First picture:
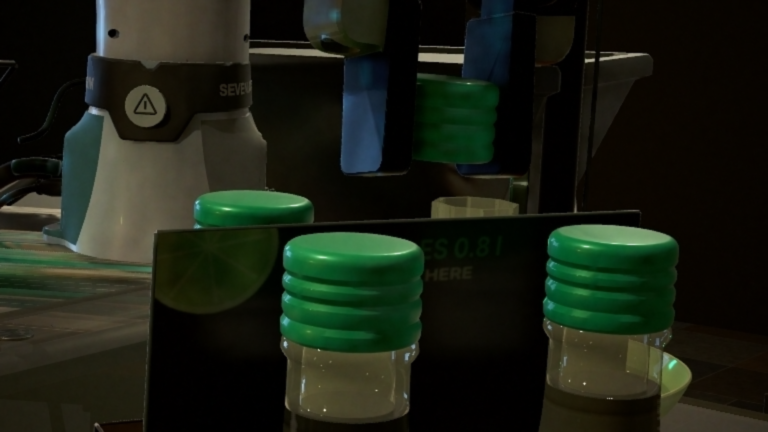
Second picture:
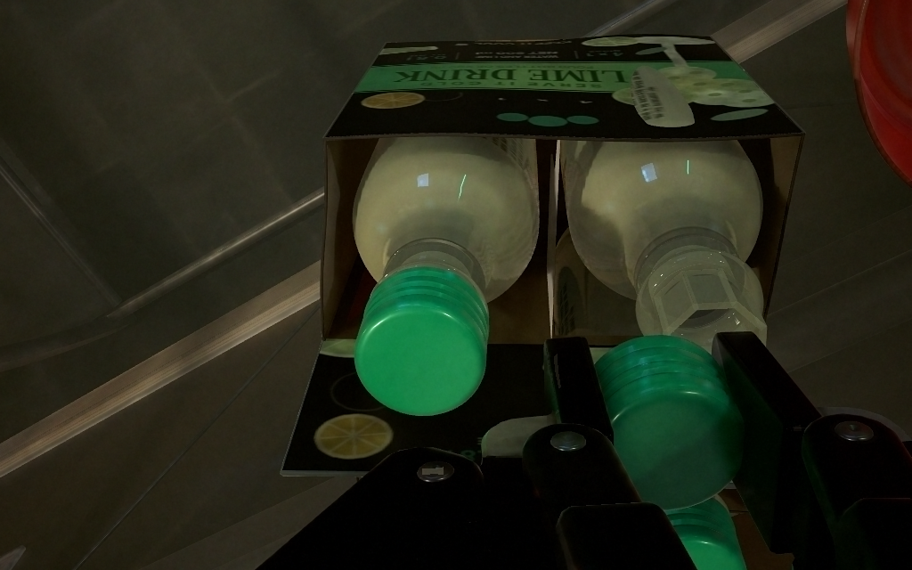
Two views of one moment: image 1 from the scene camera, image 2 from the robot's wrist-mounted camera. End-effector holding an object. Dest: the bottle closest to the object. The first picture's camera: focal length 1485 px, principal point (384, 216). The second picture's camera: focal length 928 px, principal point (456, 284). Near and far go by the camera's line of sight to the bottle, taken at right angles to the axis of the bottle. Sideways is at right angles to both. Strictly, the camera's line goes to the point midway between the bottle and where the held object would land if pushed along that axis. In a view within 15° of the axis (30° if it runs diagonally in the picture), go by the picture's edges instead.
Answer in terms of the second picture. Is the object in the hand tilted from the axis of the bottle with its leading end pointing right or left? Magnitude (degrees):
Left, 2 deg
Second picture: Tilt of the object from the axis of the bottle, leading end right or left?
Left
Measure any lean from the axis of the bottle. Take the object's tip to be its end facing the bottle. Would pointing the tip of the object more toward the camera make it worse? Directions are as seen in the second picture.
Yes
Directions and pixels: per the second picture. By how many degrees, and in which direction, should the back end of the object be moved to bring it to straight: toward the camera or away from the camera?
2°, toward the camera
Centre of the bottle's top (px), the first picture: (475, 203)
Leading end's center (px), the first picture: (435, 156)
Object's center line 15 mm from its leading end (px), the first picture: (442, 89)
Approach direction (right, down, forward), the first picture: [-0.05, 0.99, 0.16]
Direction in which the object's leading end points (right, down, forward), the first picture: [-0.10, 0.98, 0.15]
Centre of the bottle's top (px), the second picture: (714, 347)
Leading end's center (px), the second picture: (651, 394)
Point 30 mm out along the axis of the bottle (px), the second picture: (749, 442)
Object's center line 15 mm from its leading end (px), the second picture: (667, 445)
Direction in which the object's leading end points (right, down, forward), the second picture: [0.01, -0.45, 0.89]
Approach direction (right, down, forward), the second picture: [0.06, -0.44, 0.89]
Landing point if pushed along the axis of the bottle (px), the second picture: (644, 361)
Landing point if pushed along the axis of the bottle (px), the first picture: (432, 206)
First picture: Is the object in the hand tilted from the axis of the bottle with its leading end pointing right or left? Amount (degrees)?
Left, 3 deg
